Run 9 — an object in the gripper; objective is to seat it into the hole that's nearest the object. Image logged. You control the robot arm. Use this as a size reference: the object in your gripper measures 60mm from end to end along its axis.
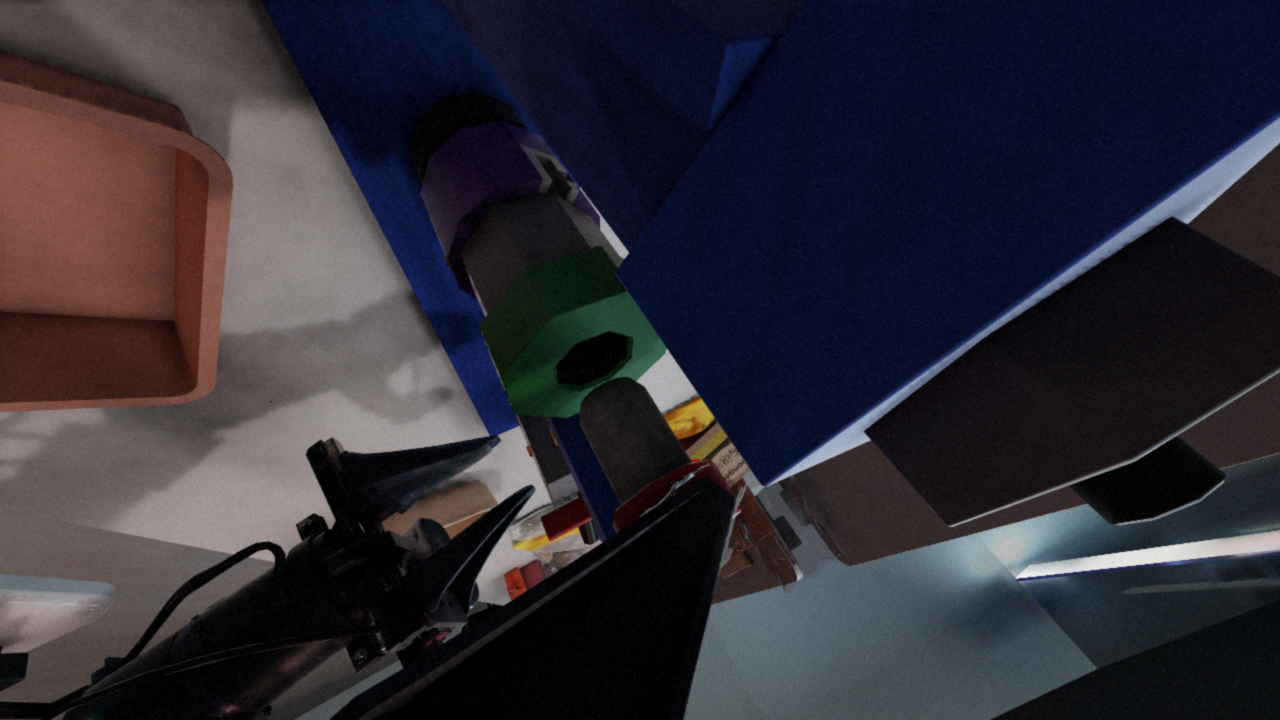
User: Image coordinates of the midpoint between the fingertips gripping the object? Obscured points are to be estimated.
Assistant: [695, 503]

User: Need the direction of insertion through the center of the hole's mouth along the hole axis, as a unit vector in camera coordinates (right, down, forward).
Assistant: [-0.48, -0.75, 0.46]

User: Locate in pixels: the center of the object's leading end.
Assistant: [607, 395]

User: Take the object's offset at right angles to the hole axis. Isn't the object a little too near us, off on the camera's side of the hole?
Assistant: No

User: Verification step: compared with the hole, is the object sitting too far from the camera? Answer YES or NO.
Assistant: YES

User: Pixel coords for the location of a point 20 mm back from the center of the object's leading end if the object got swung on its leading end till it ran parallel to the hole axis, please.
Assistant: [635, 445]

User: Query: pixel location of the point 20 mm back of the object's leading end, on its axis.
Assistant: [635, 445]

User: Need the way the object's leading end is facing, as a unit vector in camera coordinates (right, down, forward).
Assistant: [-0.48, -0.75, 0.45]

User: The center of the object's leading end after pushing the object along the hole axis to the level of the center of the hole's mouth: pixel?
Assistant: [591, 367]

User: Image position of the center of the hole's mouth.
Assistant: [594, 362]
